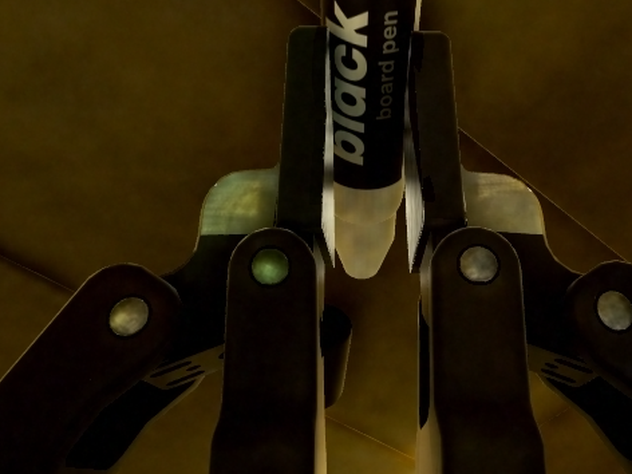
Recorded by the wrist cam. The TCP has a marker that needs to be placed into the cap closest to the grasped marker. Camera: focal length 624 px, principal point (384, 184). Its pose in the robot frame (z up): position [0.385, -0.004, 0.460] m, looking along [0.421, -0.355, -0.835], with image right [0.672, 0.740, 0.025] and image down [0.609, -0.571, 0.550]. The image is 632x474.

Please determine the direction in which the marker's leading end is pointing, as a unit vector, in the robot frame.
[0.71, -0.71, -0.03]
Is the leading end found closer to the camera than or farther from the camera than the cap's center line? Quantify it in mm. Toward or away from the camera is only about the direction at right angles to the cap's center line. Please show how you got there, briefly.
Leading end at (361, 267), cap at (323, 324)
Gap along the axis ≈ 25.0 mm
Pushed straight in, it lands at (341, 340)
Its miss has a component of 10.8 px closer to the camera
Scale that way ≈ 2.84 px/mm
Offset = 10.8 / 2.84 = 3.8 mm
Answer: Closer, 3.8 mm
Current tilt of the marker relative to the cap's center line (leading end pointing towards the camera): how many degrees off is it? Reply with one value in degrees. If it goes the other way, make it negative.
-3
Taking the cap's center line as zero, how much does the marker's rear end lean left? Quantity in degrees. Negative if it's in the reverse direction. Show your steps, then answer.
Leading end at (361, 267)
50 mm back along its center line: (368, 71)
If it were straight, that would be at (413, 73)
The difference has a component of 43.8 px left
At about 5.21 px/mm, that's 43.8 / 5.21 = 8.4 mm
Its rear end leans asin(8.4 / 50) = 10° that way, so its leading end points right
Answer: 10
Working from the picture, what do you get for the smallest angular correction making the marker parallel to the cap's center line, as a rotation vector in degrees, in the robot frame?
[-2, -1, -10]
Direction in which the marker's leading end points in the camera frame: [-0.05, 0.82, 0.57]
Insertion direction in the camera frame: [-0.22, 0.82, 0.53]
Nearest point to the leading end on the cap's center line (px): (341, 251)
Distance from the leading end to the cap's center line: 6.7 mm
